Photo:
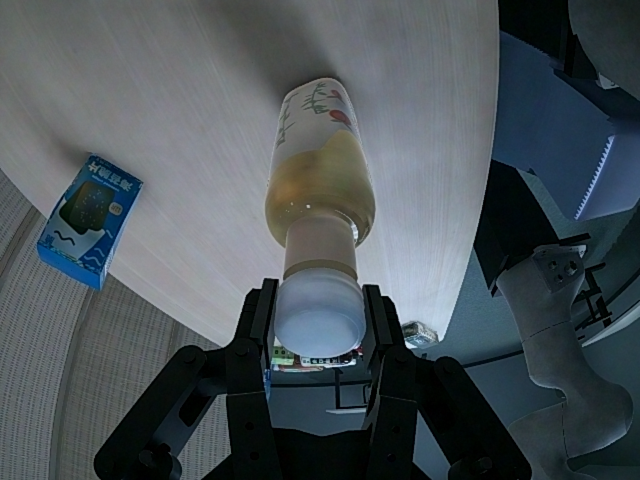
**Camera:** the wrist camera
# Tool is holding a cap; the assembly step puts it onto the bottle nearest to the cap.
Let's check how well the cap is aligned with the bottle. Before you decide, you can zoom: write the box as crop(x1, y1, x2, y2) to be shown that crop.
crop(240, 240, 390, 390)
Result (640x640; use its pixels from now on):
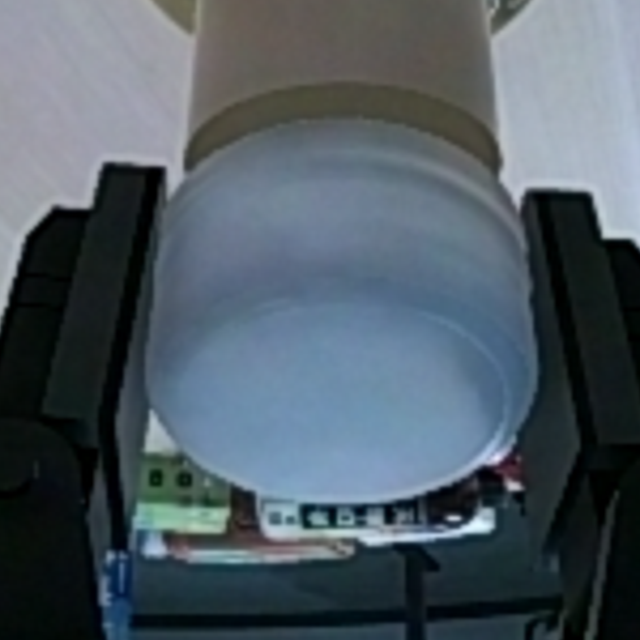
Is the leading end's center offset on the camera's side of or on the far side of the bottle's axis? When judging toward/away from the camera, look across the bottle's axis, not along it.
Far side
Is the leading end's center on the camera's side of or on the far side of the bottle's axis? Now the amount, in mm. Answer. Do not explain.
5.6 mm to the far side
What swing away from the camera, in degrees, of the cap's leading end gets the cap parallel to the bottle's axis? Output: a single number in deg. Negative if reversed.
-18
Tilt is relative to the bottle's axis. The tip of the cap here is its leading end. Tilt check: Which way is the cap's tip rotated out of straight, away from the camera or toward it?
The tip is rotated 18° away from the camera.
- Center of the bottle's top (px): [342, 171]
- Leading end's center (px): [340, 259]
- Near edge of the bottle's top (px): [342, 81]
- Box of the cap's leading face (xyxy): [155, 116, 525, 374]
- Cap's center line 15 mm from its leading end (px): [341, 363]
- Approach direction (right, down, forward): [0.00, -0.79, 0.62]
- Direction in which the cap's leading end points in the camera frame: [0.00, -0.55, 0.83]
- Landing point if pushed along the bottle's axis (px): [340, 196]
